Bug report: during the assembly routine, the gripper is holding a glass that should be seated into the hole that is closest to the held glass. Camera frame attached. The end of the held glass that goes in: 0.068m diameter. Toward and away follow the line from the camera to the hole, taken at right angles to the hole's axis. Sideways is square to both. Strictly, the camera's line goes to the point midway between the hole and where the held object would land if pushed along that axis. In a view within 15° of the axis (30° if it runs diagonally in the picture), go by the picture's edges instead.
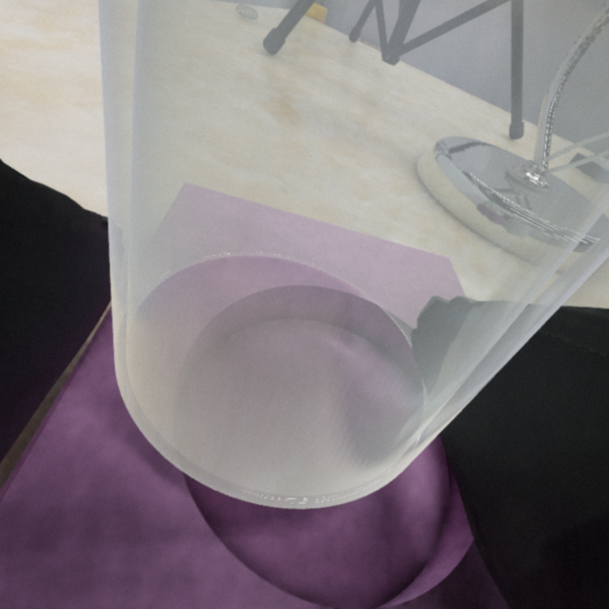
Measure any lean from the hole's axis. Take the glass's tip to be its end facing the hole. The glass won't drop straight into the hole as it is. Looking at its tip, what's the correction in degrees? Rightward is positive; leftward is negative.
-3°
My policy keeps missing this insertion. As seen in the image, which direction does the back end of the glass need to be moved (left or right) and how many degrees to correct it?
Right, 3 degrees
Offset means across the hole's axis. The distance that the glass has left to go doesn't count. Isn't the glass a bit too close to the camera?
No
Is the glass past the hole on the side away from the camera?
Yes
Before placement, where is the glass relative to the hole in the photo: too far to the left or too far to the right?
It's too far to the left.
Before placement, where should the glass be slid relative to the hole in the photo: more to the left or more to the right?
It should be slid more to the right.
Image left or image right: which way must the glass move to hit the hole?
Image right
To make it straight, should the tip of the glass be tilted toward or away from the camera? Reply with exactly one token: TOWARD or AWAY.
AWAY
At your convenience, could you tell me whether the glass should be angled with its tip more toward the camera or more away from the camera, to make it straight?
Away
